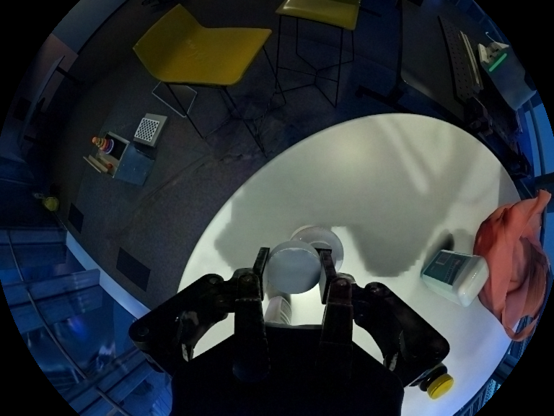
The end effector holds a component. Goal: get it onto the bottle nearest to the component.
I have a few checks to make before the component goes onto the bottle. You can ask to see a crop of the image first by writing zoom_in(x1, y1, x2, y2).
zoom_in(230, 170, 390, 330)
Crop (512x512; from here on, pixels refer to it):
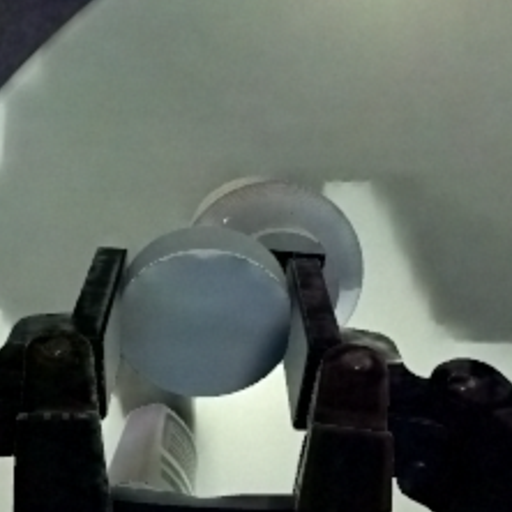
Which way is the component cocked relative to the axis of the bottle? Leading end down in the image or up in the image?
Up
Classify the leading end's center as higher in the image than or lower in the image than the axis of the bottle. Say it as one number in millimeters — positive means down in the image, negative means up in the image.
-0.7
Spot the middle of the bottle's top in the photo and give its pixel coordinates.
(280, 290)
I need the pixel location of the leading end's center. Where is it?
(204, 301)
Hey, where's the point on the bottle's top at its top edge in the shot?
(281, 230)
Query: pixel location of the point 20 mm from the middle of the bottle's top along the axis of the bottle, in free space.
(290, 308)
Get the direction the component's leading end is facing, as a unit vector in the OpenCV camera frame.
[0.09, -0.26, 0.96]
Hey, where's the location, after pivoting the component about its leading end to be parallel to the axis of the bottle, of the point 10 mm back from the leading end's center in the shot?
(204, 311)
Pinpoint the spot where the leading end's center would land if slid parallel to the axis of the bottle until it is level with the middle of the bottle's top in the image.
(204, 288)
